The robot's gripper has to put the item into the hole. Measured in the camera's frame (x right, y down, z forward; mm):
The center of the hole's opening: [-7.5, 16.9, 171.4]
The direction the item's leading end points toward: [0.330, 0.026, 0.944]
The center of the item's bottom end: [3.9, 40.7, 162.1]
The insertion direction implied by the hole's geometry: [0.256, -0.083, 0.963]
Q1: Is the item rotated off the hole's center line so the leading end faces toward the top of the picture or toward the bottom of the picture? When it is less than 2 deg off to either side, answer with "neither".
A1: down
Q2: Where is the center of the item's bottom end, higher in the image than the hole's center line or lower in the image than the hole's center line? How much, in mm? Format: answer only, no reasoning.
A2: lower, 22.9 mm
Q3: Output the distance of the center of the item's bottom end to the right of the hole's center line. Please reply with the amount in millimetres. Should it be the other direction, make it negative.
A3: 14.0
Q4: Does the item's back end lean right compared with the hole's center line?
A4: no
